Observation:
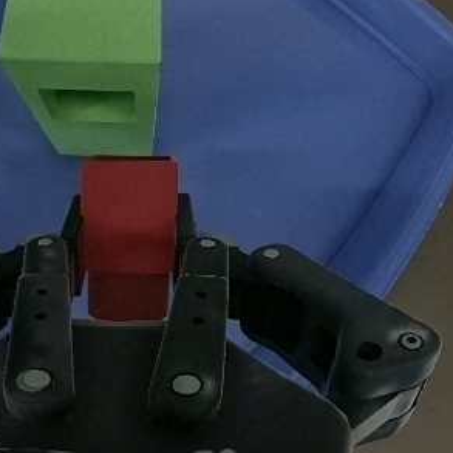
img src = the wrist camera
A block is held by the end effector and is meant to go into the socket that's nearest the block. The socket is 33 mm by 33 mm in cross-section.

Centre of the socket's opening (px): [89, 107]
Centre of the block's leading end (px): [131, 158]
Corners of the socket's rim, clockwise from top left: [35, 88], [134, 91], [135, 122], [53, 119]
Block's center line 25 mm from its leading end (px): [130, 226]
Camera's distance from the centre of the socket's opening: 16.5 cm
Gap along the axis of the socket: 17.2 mm
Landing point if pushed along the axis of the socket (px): [133, 112]
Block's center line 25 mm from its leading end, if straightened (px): [128, 227]
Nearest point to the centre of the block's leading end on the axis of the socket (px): [86, 153]
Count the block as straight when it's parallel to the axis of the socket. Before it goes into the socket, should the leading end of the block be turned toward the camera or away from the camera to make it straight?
away
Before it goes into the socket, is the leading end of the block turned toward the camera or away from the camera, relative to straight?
toward
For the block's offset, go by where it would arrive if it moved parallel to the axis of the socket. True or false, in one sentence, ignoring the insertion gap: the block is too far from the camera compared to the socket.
True, it is too far from the camera.
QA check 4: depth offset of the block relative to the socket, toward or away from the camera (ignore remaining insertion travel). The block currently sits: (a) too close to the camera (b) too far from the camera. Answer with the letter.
b
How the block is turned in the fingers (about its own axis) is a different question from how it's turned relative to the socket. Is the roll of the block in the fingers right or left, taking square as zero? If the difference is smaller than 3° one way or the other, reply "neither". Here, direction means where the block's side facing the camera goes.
neither
